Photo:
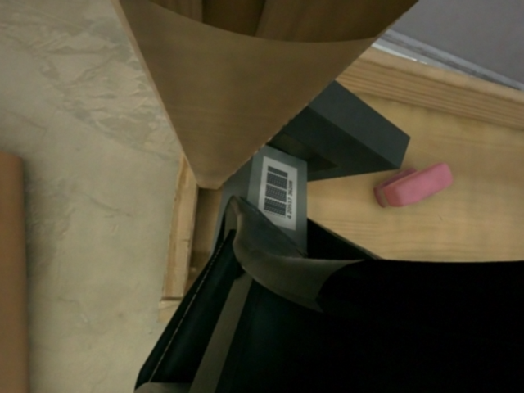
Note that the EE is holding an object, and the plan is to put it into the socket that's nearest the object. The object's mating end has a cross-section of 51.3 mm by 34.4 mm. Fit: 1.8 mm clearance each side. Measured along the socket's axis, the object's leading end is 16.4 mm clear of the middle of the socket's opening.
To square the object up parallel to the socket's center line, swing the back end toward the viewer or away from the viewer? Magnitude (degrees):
away, 22°
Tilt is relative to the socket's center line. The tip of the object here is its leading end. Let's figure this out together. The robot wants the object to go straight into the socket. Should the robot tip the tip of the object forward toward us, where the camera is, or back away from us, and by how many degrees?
Forward toward us, 22 degrees.
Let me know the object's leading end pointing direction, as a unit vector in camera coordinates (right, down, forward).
[0.09, -0.86, 0.50]
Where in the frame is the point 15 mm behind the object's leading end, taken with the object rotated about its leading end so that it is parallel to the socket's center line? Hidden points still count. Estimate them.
[252, 193]
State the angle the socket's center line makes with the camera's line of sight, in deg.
70°
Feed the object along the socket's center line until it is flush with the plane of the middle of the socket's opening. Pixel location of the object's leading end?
[271, 150]
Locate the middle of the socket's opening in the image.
[290, 159]
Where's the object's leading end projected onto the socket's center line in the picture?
[281, 181]
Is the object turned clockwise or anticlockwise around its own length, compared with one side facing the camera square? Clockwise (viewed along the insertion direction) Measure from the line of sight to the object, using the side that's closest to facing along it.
clockwise
